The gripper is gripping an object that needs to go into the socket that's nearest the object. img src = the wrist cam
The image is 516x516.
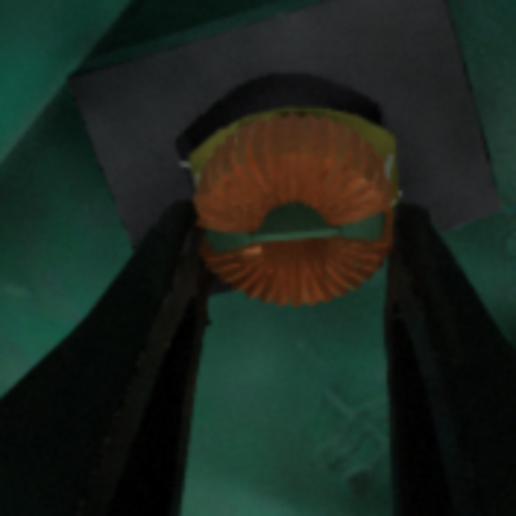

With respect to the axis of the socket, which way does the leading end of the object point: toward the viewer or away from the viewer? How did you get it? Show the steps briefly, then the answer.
If it were straight, the object would be seen about 22° from end-on
It's seen about 31° from end-on
Its tail end leans 31 - 22 = 9° away from the viewer, so its leading end points toward the viewer
So: Toward
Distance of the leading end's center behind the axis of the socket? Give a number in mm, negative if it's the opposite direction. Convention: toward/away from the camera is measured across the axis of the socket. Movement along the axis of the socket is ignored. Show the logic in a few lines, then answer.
Leading end at (294, 183), socket at (289, 161)
Gap along the axis ≈ 4.4 mm
Pushed straight in, it lands at (294, 173)
Its miss has a component of 12.2 px away from the viewer
Scale that way ≈ 5.44 px/mm
Offset = 12.2 / 5.44 = 2.2 mm
So: 2.2
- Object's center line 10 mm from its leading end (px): (292, 217)
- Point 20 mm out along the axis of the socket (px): (288, 210)
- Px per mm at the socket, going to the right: 6.0
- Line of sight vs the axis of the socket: 21°
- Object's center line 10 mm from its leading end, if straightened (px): (294, 208)
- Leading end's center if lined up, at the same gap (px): (289, 170)
